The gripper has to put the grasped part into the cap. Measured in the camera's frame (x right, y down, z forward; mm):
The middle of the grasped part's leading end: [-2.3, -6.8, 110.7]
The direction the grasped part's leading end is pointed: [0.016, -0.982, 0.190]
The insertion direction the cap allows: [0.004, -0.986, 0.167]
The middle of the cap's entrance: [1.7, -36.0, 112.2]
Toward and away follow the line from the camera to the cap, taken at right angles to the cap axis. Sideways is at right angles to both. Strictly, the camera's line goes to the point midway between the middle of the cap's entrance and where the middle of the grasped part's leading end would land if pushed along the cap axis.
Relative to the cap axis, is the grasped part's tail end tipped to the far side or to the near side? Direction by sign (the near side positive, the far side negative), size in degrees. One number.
1
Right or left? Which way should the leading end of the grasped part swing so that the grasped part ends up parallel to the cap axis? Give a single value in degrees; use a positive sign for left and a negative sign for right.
1
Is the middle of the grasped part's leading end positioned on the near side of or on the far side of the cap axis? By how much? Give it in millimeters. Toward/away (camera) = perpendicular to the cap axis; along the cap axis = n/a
3 mm to the far side
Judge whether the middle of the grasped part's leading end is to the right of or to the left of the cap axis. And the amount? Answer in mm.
4 mm left
